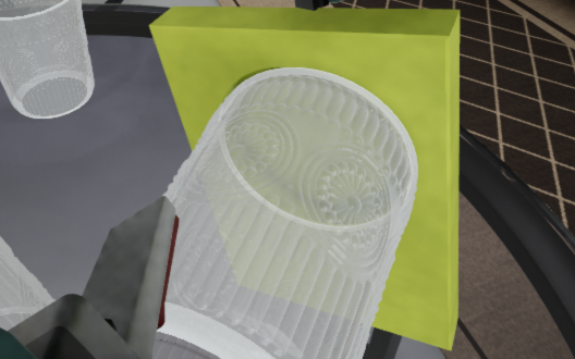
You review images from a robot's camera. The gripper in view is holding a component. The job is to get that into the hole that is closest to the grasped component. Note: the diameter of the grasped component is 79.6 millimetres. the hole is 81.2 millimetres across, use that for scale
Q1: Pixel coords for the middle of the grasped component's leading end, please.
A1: (312, 154)

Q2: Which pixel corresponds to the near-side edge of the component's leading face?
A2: (355, 81)

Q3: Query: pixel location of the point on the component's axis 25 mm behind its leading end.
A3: (291, 199)

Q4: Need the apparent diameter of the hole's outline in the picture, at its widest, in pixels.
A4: 202

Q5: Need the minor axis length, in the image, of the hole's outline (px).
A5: 137

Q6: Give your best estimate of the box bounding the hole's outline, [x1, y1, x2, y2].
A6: [218, 67, 406, 224]

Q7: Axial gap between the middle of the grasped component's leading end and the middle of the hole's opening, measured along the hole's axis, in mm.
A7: 8 mm

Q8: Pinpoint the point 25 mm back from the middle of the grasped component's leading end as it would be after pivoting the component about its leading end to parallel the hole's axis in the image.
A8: (286, 199)

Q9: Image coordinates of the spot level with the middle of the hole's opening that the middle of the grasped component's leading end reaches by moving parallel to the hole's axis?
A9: (319, 141)

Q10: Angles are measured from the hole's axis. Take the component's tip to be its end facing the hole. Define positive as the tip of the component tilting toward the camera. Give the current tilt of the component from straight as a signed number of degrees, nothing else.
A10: -4

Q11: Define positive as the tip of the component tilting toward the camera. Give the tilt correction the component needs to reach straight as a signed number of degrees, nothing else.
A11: 4

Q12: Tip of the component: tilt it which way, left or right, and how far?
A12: 3° to the right

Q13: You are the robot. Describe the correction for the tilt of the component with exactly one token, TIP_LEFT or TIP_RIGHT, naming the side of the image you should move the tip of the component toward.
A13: TIP_RIGHT

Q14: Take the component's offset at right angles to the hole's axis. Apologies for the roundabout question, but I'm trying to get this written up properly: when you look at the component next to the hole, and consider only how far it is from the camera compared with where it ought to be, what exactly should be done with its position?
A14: Move it farther from the camera
